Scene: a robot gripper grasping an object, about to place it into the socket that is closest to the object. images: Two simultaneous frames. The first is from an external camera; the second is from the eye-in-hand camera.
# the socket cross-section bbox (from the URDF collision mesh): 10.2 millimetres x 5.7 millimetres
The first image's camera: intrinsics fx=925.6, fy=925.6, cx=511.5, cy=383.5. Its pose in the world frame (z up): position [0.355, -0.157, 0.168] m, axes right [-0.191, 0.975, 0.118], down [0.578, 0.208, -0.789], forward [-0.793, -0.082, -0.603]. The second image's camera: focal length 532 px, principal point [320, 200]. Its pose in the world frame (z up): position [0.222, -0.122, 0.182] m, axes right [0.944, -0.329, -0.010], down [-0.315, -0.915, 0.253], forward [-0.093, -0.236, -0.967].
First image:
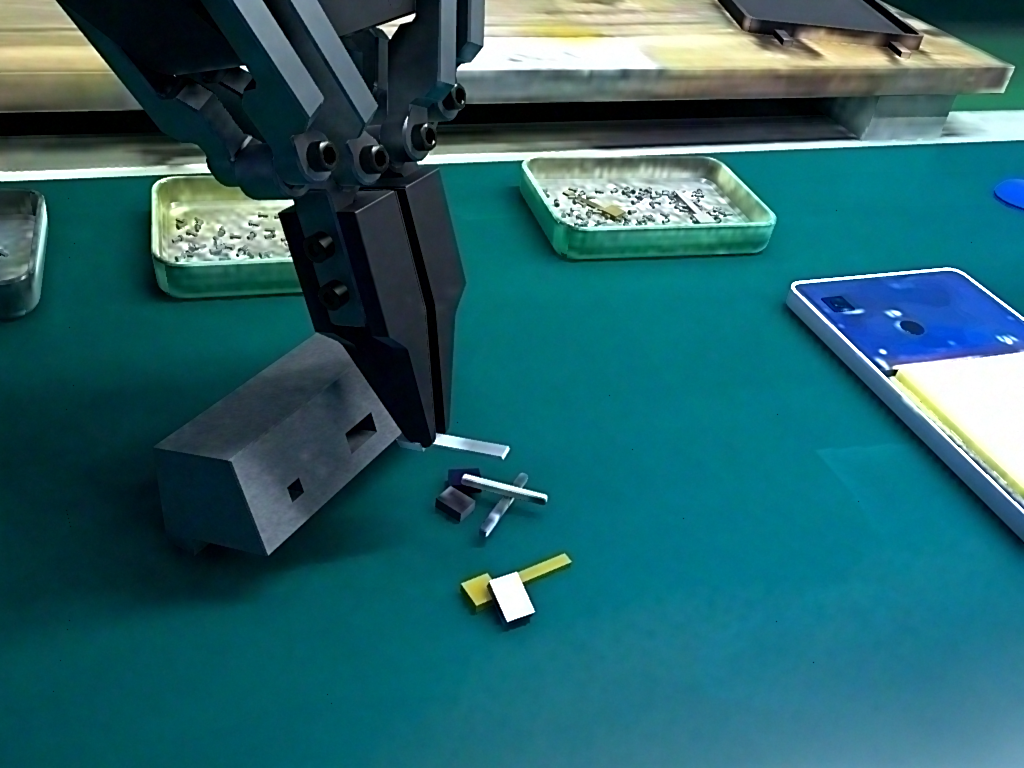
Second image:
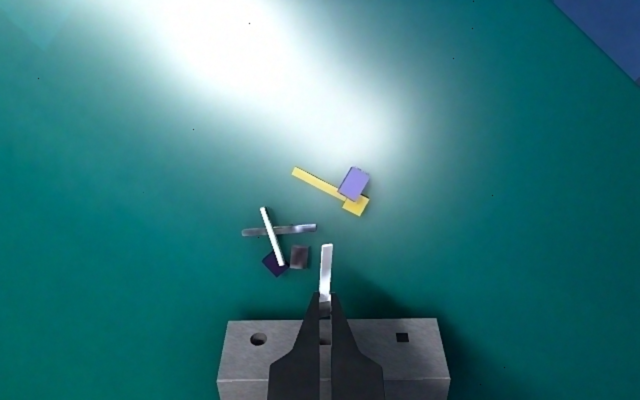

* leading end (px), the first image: [406, 432]
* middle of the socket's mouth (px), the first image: [361, 432]
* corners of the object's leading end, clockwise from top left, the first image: [411, 418], [416, 425], [400, 447], [395, 440]
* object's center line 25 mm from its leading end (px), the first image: [493, 448]
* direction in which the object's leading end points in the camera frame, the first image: [-0.82, -0.11, 0.56]
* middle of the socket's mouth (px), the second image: [330, 338]
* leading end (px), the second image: [323, 313]
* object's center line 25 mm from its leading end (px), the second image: [327, 254]
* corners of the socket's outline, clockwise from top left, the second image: [315, 331], [345, 331], [345, 344], [314, 345]
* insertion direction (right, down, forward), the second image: [0.02, 0.82, 0.57]
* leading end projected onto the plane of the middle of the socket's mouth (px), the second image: [324, 339]
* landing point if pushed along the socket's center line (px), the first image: [366, 427]
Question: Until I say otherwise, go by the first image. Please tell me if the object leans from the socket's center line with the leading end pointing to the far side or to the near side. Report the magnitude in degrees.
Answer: far side, 3.2°
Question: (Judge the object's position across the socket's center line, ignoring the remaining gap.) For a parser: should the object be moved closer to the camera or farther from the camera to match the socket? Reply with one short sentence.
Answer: It should be moved closer to the camera.
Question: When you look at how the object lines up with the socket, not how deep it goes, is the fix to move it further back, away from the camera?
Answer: No
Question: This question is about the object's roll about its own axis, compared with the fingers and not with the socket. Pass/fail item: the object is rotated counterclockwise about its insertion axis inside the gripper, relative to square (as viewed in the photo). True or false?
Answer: True
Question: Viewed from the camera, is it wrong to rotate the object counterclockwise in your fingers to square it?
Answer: Yes
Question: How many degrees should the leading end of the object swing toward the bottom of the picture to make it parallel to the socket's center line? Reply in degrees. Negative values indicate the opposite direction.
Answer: +2.1
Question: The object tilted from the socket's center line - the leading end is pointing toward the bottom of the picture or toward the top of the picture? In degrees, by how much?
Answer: up, 2.1°
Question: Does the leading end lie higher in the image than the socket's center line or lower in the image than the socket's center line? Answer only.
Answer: higher
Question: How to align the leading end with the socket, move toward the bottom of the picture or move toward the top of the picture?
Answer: down
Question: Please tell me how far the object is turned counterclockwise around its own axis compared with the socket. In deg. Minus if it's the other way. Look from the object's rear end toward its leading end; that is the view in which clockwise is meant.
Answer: +16.4
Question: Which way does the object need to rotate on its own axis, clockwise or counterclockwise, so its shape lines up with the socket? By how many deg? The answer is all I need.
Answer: clockwise, 16.4°
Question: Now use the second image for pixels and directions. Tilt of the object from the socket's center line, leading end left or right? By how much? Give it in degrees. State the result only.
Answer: left, 3.8°
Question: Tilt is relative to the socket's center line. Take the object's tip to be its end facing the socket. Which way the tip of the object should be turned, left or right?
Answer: It should be turned to the right.
